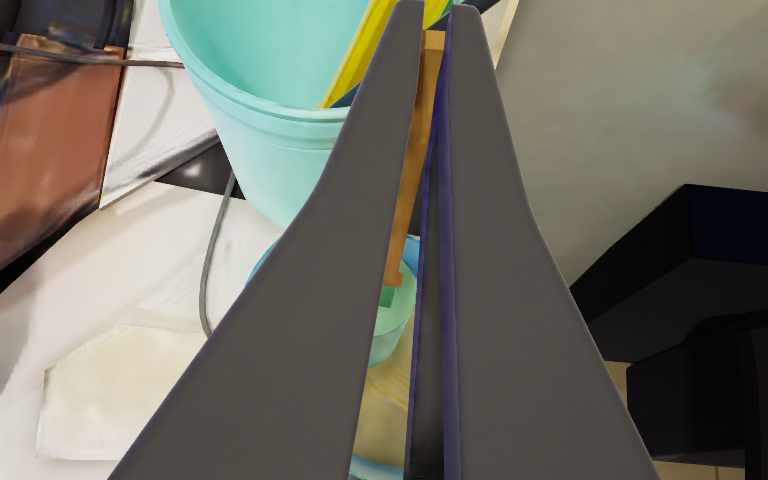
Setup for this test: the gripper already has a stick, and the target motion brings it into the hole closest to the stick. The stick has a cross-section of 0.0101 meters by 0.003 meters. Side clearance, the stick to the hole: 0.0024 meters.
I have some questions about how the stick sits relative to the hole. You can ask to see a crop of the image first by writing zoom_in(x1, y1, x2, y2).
zoom_in(320, 180, 480, 340)
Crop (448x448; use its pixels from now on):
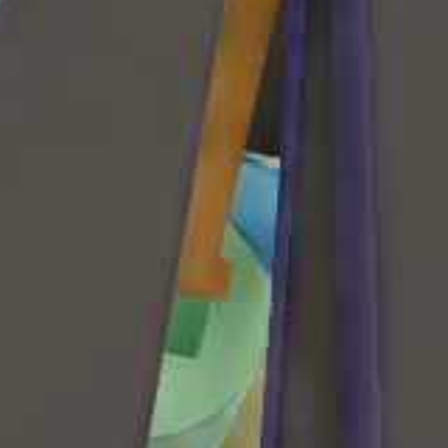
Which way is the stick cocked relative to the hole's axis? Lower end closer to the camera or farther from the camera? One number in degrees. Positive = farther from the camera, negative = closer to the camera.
0
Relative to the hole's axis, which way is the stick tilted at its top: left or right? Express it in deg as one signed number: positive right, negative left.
-1
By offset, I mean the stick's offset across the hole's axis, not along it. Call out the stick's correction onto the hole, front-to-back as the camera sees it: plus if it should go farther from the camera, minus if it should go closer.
-2.1 mm
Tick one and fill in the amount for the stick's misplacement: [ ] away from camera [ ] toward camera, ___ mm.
Away from camera, 2.1 mm
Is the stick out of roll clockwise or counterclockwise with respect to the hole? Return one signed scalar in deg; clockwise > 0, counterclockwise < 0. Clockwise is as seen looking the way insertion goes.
-9
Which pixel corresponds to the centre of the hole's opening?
[138, 309]
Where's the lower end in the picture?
[181, 282]
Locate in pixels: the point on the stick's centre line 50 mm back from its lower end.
[213, 100]
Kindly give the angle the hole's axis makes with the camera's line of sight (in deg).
16°
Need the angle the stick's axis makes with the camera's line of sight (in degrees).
17°
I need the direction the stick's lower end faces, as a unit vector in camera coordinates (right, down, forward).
[-0.05, 0.34, 0.94]
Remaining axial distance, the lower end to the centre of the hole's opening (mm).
6.2 mm
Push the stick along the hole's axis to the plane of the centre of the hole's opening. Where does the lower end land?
[177, 298]
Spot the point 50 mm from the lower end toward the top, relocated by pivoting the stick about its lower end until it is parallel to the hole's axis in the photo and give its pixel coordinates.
[229, 103]
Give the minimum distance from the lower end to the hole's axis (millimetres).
4.3 mm
